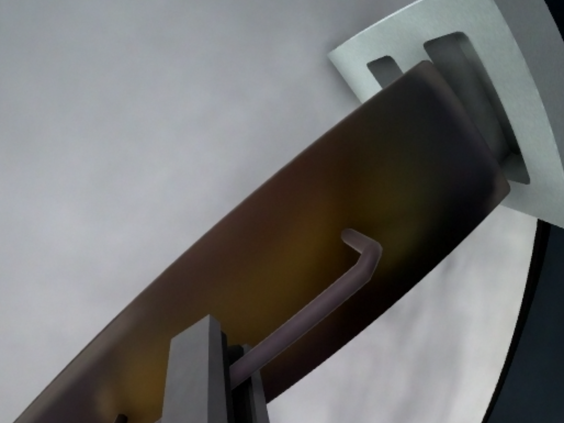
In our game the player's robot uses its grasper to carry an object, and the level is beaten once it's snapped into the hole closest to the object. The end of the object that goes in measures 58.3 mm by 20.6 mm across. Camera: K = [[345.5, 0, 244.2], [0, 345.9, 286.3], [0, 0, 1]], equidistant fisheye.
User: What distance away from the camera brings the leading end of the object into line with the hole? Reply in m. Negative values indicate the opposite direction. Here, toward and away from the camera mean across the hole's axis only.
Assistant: -0.0074
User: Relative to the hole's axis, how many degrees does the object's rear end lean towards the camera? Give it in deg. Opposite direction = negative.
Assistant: 1
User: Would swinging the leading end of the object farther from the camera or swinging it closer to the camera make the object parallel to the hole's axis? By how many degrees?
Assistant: 1 degree closer
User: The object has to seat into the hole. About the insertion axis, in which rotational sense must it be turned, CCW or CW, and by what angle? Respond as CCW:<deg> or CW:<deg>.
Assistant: CW:12
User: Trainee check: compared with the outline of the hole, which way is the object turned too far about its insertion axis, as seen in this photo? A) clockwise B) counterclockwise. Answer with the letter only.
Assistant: B
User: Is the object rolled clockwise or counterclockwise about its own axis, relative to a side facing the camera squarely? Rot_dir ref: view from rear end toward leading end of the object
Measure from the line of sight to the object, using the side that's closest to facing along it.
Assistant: Clockwise
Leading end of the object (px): (462, 127)
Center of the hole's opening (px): (481, 111)
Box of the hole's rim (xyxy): [420, 29, 532, 186]
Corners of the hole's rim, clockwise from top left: (420, 43), (463, 29), (532, 186), (489, 175)
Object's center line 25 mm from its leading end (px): (421, 163)
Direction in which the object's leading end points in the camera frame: [0.76, -0.64, -0.15]
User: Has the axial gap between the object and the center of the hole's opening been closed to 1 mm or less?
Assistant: No
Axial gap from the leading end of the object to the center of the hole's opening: 0.0076 m
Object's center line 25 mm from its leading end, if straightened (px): (421, 163)
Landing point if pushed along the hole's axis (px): (473, 118)
